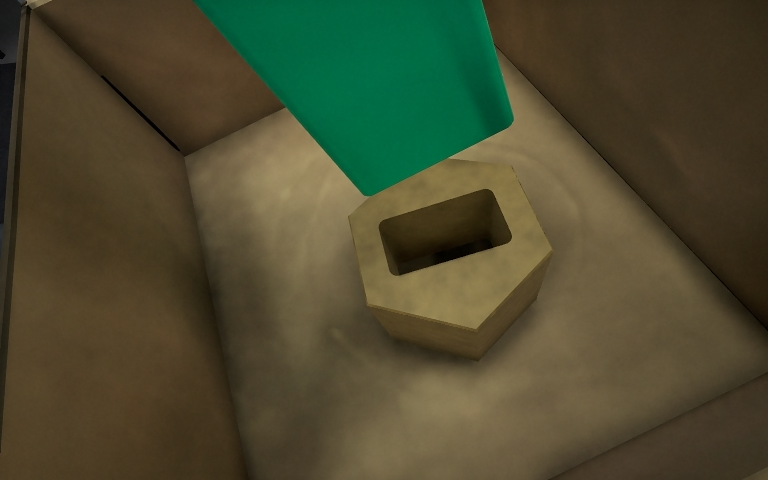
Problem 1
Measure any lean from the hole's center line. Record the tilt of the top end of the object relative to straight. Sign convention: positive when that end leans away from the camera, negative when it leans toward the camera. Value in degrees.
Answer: 4°
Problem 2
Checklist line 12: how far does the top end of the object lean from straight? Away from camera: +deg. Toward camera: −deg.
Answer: 4°
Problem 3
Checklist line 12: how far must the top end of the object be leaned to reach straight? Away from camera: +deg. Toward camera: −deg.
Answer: -4°
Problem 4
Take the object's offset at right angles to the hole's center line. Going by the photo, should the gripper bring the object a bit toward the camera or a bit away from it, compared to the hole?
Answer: A bit toward the camera, 3.9 mm.
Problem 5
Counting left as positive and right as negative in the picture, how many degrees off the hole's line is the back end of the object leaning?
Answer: 14°
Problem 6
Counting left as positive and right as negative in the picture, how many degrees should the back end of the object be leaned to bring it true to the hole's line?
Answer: -14°
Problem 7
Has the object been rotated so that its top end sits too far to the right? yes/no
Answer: no
